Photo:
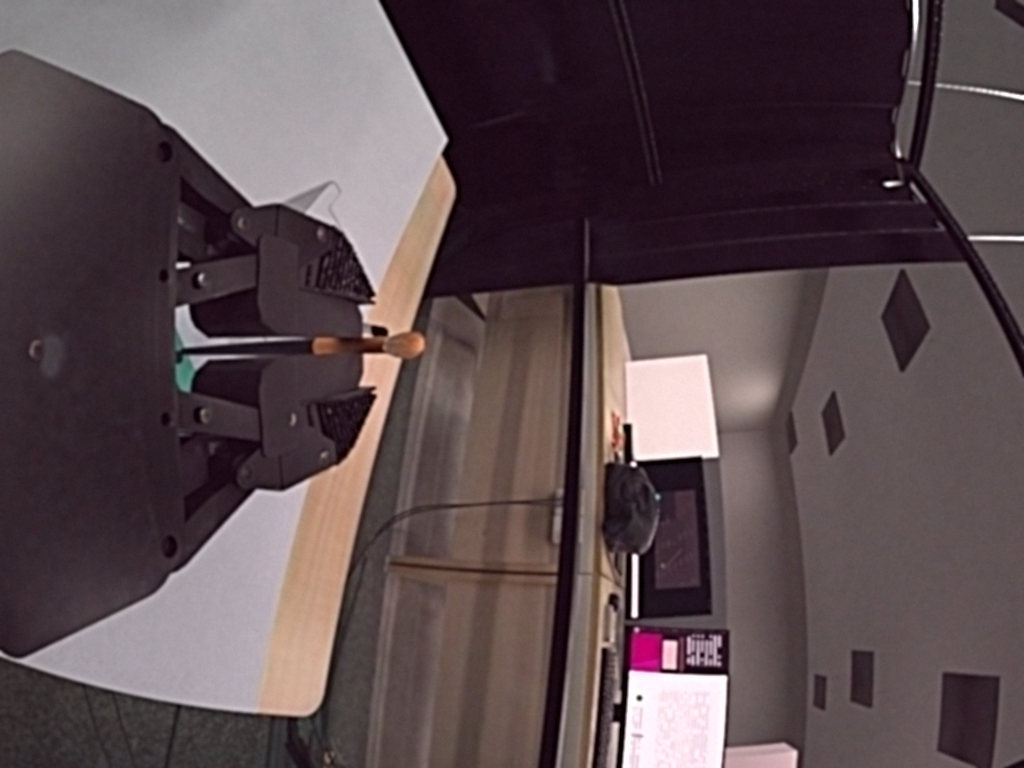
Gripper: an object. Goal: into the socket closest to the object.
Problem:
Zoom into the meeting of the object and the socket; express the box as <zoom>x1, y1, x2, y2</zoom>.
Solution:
<zoom>130, 320, 230, 420</zoom>
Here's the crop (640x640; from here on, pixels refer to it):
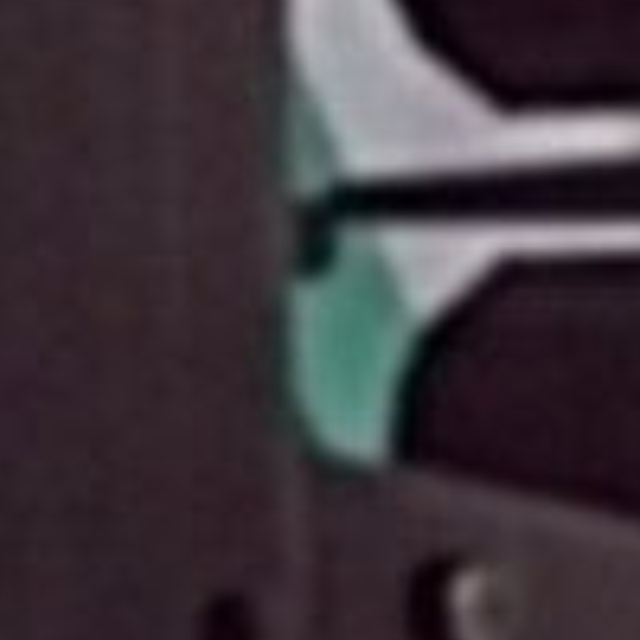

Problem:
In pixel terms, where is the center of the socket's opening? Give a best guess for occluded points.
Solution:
(306, 239)

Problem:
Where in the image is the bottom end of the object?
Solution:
(329, 202)

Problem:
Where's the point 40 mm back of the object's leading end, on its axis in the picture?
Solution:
(584, 192)

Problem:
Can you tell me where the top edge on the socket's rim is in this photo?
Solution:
(297, 194)

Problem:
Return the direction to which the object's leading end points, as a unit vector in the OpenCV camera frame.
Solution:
[-0.95, -0.02, 0.30]

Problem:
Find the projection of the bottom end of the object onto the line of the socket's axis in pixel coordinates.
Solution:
(333, 232)

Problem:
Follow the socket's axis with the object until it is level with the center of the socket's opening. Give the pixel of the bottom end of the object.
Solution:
(302, 210)

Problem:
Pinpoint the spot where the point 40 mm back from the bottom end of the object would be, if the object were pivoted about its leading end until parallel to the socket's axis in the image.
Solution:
(575, 137)

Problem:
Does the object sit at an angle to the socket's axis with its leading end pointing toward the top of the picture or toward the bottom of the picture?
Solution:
up

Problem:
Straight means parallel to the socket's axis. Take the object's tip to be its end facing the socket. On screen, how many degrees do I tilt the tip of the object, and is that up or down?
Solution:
6.4°, down
